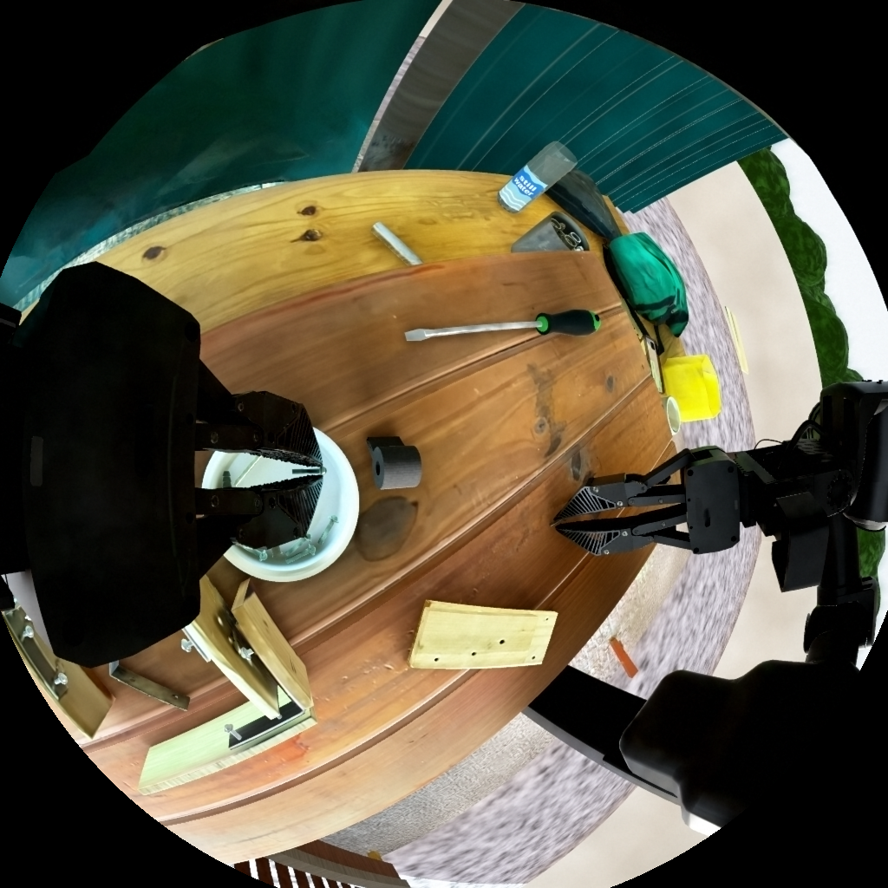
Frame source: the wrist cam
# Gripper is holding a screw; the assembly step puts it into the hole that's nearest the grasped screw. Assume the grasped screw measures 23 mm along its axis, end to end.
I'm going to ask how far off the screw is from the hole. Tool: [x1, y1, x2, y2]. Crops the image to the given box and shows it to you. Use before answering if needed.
[270, 380, 400, 510]
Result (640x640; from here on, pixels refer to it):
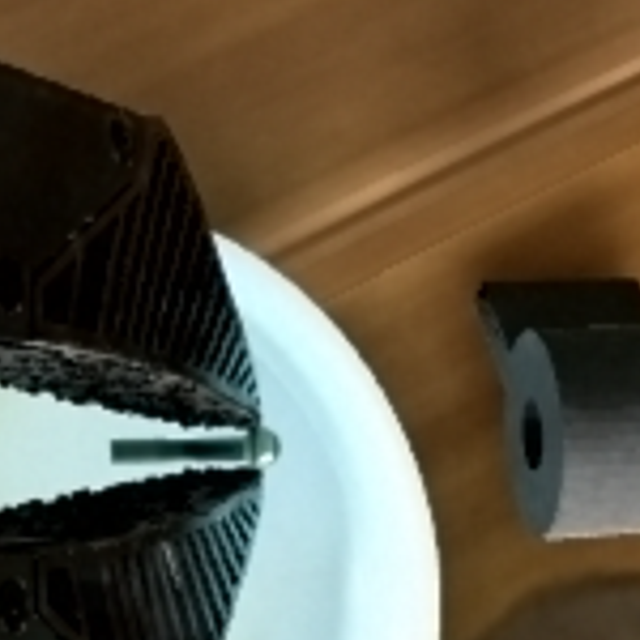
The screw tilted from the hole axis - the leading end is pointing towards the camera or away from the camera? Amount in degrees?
13° towards
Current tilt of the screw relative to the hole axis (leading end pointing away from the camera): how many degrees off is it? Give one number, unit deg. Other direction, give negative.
-13
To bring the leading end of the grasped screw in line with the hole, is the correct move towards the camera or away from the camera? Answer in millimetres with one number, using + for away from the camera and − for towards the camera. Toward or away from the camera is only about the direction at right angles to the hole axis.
-8
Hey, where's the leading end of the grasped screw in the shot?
[281, 446]
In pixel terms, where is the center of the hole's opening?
[532, 434]
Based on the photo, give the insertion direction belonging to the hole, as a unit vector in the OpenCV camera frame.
[0.89, -0.02, 0.46]
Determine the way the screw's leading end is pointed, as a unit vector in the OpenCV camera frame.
[0.97, -0.03, 0.26]
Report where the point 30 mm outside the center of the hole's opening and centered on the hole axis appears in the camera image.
[302, 445]
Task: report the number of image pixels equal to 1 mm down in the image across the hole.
7.8
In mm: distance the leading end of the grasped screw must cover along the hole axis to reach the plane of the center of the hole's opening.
32 mm
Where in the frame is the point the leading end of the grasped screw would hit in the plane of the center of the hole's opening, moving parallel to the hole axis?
[514, 435]
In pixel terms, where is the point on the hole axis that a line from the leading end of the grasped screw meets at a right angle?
[289, 445]
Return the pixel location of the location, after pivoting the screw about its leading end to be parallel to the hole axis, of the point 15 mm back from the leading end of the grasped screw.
[167, 451]
